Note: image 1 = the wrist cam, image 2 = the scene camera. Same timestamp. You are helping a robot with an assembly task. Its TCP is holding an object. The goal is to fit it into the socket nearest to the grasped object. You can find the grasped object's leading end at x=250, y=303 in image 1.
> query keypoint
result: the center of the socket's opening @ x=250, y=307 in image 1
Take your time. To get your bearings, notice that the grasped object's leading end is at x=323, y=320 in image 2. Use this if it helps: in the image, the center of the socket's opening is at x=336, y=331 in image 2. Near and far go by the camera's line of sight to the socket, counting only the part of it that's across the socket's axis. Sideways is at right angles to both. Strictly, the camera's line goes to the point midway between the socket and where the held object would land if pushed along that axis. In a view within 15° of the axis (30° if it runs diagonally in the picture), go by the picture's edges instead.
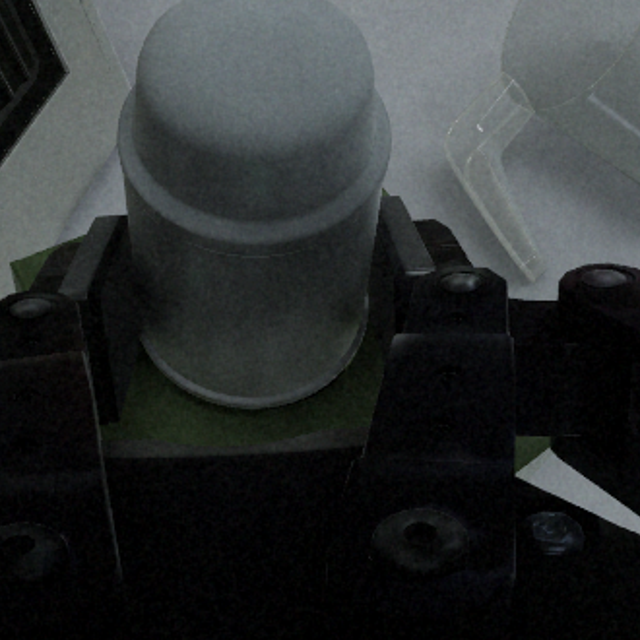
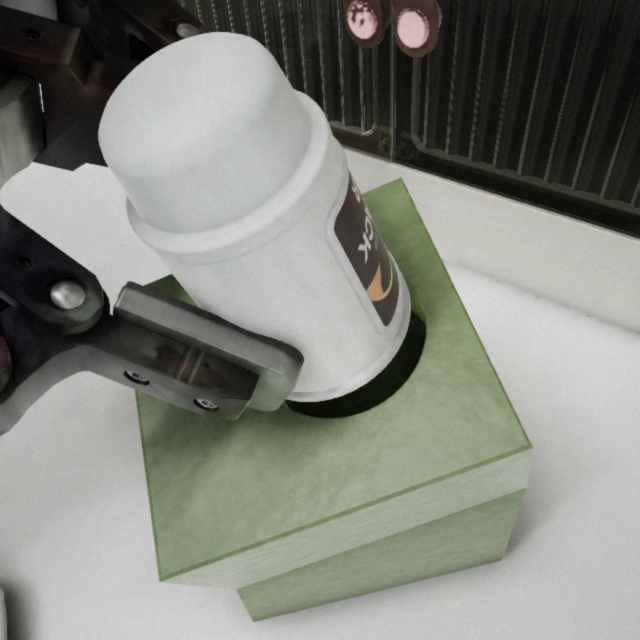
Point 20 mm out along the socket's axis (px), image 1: x=260, y=248
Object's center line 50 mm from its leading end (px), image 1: x=258, y=144
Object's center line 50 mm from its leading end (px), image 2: x=226, y=178
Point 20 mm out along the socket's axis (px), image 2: x=313, y=293
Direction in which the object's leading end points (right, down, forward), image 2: [0.34, 0.50, 0.80]
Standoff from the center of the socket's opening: 5.0 mm
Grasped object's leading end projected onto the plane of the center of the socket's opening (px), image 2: x=328, y=328
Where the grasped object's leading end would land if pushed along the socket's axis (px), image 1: x=248, y=316
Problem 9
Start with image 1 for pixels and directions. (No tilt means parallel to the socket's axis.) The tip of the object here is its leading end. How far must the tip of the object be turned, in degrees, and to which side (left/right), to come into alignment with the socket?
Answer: 3 degrees, left
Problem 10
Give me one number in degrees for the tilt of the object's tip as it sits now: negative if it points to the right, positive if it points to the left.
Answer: -3°
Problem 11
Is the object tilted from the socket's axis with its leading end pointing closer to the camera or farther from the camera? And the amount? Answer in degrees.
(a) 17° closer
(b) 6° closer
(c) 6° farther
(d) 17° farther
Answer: c
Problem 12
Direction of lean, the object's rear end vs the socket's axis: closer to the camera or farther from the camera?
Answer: Closer
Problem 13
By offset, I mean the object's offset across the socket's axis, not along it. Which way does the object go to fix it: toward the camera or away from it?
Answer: Away from the camera, 2.2 mm.
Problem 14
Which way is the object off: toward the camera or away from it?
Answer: Toward the camera, 2.2 mm.
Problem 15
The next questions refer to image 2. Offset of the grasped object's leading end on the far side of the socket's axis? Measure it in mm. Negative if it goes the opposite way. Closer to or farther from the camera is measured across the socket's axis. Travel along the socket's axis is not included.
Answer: +1.7
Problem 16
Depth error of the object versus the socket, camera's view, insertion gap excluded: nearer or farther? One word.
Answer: farther
